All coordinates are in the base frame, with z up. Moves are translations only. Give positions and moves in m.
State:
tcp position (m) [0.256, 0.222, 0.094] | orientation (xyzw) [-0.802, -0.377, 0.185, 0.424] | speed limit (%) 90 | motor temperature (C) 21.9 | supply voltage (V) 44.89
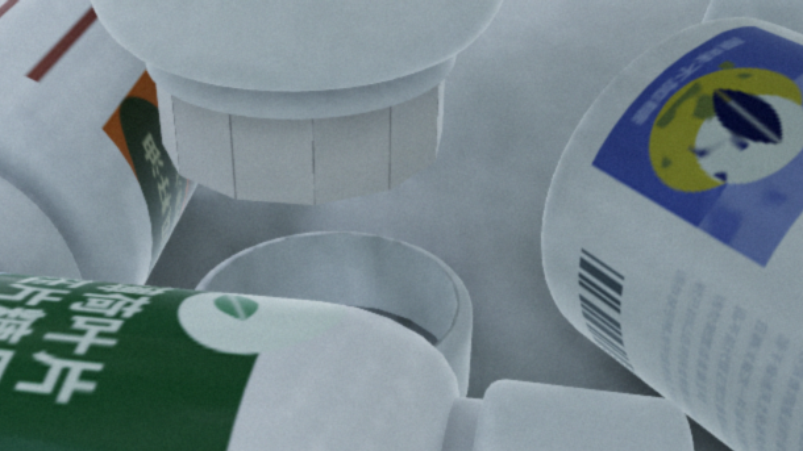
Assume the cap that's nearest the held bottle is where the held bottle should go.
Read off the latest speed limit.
90%
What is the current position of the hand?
[0.256, 0.222, 0.094]
